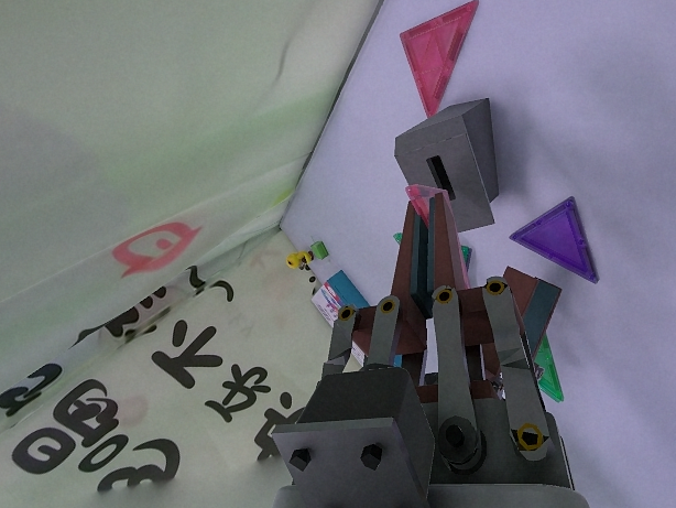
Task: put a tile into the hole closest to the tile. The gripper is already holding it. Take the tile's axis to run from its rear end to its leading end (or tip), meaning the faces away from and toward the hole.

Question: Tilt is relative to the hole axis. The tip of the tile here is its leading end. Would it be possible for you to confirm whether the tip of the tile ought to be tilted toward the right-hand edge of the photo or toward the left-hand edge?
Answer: It ought to be tilted toward the left-hand edge.
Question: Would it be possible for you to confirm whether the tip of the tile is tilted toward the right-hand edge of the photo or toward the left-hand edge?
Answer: It is tilted toward the right-hand edge.
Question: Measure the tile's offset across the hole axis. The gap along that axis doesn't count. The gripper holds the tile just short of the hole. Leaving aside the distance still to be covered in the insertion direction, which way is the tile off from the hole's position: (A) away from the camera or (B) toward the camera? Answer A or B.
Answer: A
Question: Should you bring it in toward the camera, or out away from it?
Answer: In toward the camera
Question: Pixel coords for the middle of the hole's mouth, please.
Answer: (441, 179)
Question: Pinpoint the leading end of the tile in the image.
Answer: (443, 191)
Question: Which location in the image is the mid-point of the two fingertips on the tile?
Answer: (431, 214)
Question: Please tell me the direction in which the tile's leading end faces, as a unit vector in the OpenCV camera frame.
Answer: [0.09, -0.66, 0.74]
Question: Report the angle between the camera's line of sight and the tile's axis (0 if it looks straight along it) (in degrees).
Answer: 41°
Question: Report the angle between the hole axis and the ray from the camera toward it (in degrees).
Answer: 38°
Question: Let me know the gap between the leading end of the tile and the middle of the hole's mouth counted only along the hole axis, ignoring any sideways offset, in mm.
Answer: 9.9 mm
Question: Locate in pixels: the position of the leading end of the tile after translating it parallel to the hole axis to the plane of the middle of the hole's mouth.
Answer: (441, 182)
